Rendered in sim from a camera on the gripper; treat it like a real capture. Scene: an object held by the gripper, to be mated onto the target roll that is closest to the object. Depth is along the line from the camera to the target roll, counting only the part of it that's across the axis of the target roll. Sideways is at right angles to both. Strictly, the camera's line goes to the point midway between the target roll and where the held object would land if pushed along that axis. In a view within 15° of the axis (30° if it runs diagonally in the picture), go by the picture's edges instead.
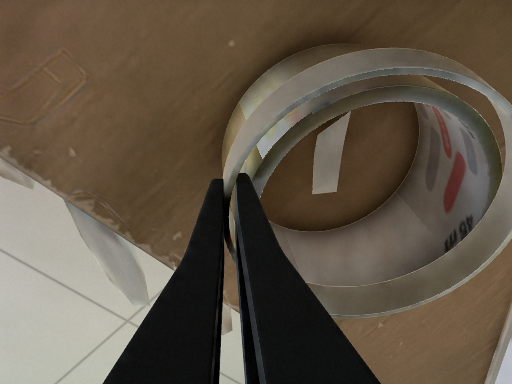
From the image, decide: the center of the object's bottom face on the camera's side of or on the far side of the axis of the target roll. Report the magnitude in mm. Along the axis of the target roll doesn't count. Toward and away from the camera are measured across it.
16.8 mm to the camera's side

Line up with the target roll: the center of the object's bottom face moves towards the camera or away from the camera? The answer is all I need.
Away

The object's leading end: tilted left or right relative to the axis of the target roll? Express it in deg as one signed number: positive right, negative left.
+8.3

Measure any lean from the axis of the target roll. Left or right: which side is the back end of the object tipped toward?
Left

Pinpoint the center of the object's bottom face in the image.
(365, 190)

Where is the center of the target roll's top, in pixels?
(374, 218)

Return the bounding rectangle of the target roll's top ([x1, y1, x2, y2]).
[238, 85, 503, 318]

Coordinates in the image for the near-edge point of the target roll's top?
(301, 118)

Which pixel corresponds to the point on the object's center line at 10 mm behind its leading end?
(374, 211)

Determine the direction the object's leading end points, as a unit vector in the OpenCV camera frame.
[-0.05, -0.58, 0.82]

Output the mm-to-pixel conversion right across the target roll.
3.1

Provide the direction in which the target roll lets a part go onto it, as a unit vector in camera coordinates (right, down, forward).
[-0.17, -0.50, 0.85]

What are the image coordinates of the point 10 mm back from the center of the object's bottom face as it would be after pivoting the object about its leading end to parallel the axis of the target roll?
(379, 208)

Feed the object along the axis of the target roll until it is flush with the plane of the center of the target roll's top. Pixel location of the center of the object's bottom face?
(357, 179)

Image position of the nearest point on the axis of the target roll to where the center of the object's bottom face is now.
(382, 230)
